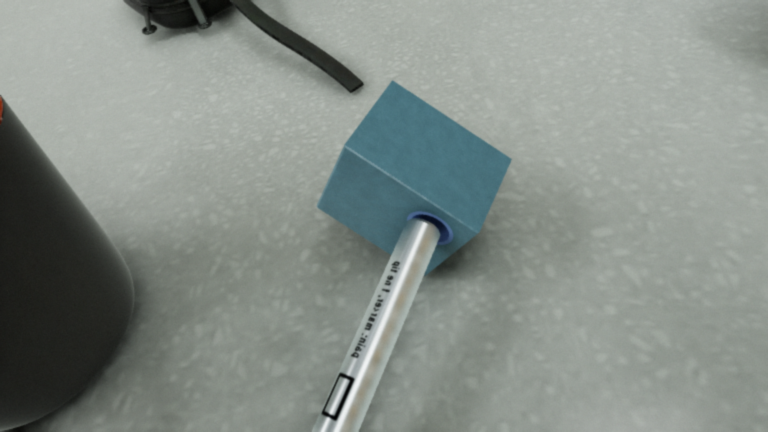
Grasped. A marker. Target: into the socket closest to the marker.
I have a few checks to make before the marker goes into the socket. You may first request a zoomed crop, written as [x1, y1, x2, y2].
[270, 150, 470, 350]
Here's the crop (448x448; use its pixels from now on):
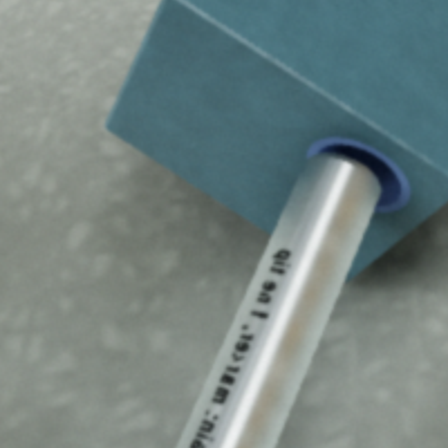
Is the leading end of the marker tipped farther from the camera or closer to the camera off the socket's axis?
closer
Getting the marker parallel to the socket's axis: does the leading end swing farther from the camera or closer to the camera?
farther
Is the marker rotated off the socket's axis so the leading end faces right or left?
left
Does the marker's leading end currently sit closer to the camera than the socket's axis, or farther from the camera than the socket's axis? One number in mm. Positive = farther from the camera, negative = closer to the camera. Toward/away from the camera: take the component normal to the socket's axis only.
-2.7
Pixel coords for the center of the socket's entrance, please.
(357, 176)
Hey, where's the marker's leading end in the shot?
(345, 171)
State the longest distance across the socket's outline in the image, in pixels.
93 px
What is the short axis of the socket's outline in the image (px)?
51 px
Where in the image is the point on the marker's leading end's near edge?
(354, 156)
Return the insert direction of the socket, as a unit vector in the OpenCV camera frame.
[0.44, -0.73, 0.53]
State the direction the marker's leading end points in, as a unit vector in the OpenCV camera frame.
[0.40, -0.83, 0.39]
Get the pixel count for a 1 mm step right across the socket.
7.4
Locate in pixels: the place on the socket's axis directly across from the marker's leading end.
(352, 186)
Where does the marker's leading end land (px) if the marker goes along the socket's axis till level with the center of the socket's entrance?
(351, 160)
